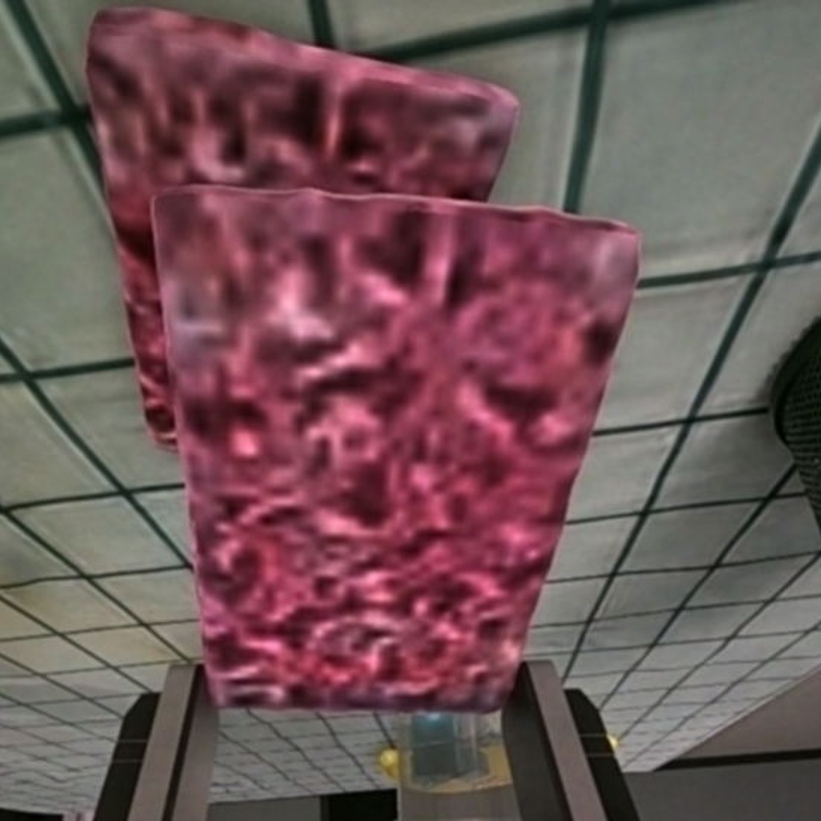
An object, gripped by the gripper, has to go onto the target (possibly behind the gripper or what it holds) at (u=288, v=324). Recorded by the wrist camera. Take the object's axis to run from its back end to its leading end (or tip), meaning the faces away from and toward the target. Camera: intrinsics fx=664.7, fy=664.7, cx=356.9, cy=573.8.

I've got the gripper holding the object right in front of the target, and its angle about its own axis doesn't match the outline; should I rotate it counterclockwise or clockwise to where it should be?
Rotate it 5.4° clockwise.

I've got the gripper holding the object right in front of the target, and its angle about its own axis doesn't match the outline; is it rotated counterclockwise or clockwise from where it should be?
It's rotated 5.4° counterclockwise from where it should be.

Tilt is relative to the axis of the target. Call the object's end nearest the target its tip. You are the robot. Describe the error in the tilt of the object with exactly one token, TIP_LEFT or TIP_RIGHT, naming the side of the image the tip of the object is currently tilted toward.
TIP_RIGHT

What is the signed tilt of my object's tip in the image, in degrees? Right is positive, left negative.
1.8°

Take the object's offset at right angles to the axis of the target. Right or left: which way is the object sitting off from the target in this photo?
right

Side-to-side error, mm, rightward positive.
14.1 mm

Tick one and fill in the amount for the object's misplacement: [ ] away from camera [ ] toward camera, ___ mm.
Toward camera, 1.6 mm

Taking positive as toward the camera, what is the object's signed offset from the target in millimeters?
+1.6 mm

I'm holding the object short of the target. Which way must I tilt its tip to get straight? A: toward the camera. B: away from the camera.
A
